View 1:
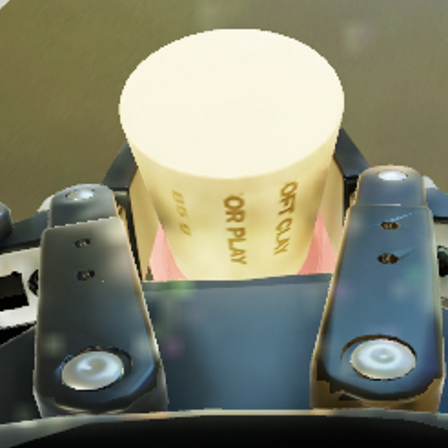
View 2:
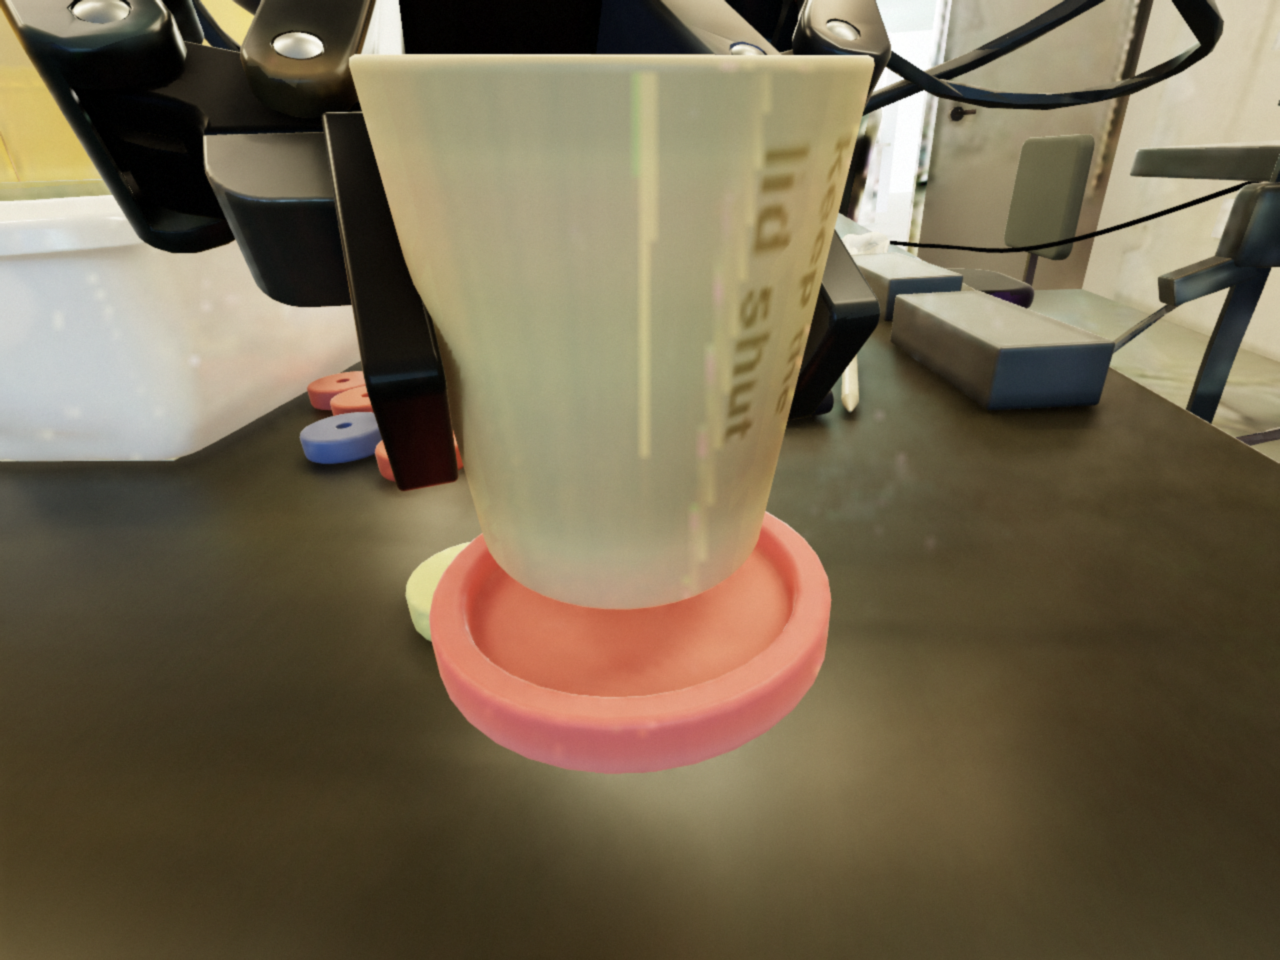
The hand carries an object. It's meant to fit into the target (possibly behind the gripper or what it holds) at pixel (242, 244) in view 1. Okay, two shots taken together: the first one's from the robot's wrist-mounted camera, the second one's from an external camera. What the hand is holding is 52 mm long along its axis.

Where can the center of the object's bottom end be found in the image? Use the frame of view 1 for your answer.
[240, 239]
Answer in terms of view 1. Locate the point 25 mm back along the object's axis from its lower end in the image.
[236, 179]
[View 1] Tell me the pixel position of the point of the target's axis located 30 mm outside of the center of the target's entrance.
[239, 188]
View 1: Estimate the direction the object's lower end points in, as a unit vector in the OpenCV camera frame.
[0.09, 0.62, 0.78]
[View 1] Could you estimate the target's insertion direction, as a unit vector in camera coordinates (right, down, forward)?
[0.09, 0.50, 0.86]
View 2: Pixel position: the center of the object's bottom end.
[622, 513]
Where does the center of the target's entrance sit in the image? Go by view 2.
[628, 572]
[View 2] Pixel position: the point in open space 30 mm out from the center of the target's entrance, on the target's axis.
[613, 361]
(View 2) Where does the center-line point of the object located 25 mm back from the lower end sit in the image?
[619, 339]
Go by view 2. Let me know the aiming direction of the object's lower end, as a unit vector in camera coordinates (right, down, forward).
[0.00, 0.83, 0.55]
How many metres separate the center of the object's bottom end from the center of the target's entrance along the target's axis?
0.0080 m
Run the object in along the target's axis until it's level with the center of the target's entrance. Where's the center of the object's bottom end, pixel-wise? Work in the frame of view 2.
[626, 562]
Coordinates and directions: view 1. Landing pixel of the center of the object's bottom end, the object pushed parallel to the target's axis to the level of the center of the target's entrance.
[241, 252]
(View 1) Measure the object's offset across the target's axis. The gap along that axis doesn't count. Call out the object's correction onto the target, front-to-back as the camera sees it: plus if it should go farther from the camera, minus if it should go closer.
+2.5 mm
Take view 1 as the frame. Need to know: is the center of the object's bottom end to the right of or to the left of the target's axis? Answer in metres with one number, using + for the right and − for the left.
-0.0005
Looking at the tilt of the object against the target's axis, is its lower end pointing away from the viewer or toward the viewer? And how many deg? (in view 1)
8° toward
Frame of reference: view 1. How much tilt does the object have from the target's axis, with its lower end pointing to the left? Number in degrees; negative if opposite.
0
